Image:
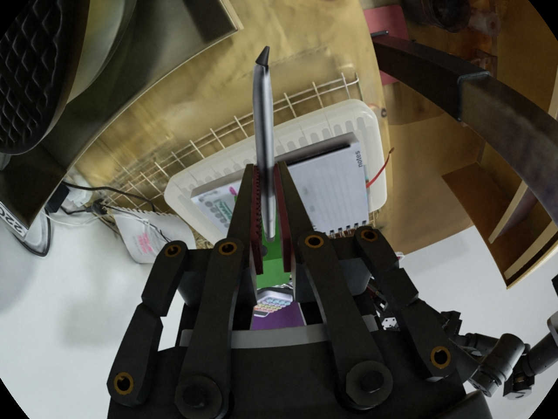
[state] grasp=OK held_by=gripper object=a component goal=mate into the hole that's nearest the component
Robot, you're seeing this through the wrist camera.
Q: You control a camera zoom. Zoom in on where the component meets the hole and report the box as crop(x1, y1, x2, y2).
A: crop(240, 190, 340, 290)
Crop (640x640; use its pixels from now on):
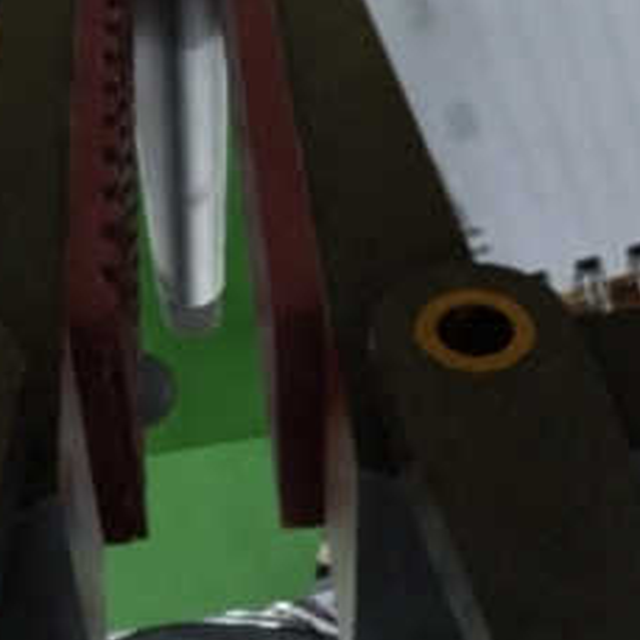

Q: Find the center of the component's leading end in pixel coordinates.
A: (192, 317)

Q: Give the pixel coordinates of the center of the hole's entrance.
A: (126, 389)

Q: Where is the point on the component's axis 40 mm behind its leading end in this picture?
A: (178, 97)

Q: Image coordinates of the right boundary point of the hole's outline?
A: (171, 390)

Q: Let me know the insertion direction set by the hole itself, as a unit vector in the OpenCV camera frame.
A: [-0.05, 0.68, 0.73]

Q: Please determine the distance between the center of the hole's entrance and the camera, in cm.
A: 21.2 cm

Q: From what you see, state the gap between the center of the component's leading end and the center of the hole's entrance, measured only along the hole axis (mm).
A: 24 mm

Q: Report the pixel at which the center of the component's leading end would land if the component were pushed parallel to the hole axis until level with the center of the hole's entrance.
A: (189, 412)

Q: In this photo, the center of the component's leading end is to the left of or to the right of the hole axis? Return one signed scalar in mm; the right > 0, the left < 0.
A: 9

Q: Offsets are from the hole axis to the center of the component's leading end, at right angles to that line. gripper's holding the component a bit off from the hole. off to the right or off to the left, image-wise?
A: to the right

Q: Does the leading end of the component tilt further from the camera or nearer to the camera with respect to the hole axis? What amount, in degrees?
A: nearer, 2°

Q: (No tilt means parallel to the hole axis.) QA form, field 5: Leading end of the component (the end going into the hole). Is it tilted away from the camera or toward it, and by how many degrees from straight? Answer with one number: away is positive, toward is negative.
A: -2°

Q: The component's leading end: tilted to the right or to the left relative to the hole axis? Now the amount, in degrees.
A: right, 4°

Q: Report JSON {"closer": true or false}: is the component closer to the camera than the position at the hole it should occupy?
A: {"closer": true}

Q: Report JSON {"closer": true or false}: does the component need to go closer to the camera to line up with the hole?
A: {"closer": false}
